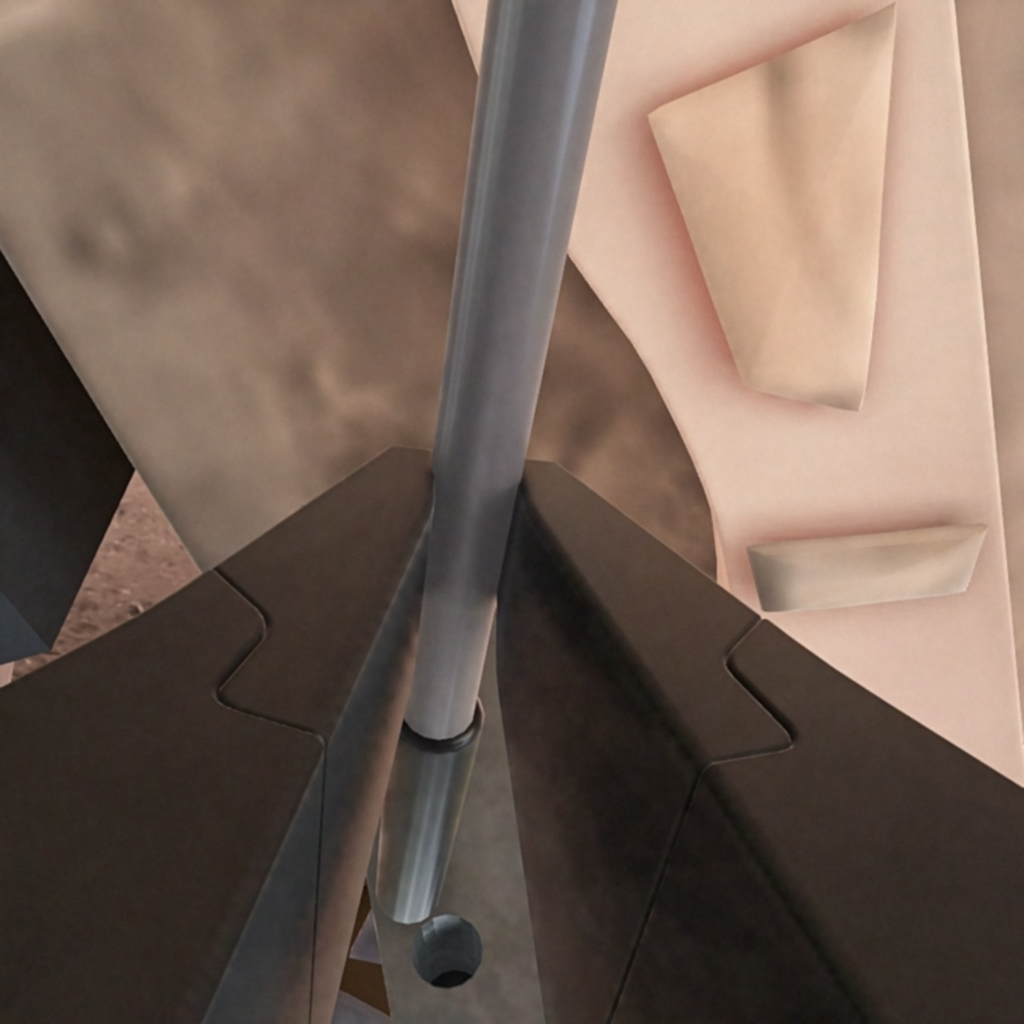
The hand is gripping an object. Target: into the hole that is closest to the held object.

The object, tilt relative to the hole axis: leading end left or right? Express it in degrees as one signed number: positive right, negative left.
-9
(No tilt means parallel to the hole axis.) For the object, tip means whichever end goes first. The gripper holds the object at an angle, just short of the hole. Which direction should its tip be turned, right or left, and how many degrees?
Right, 9 degrees
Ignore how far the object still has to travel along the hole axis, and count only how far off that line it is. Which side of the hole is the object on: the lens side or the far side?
the far side
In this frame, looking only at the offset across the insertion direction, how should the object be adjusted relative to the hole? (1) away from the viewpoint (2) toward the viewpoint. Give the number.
2
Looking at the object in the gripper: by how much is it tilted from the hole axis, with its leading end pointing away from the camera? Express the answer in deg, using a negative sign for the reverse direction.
-4
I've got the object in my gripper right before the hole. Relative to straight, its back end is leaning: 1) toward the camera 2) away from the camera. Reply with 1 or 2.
2
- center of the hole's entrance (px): (446, 950)
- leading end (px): (407, 897)
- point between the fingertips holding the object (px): (476, 487)
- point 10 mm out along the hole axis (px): (443, 928)
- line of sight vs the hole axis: 17 deg
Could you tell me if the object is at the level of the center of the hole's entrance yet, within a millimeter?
no
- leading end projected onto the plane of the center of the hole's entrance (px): (417, 946)
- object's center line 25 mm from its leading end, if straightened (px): (391, 820)
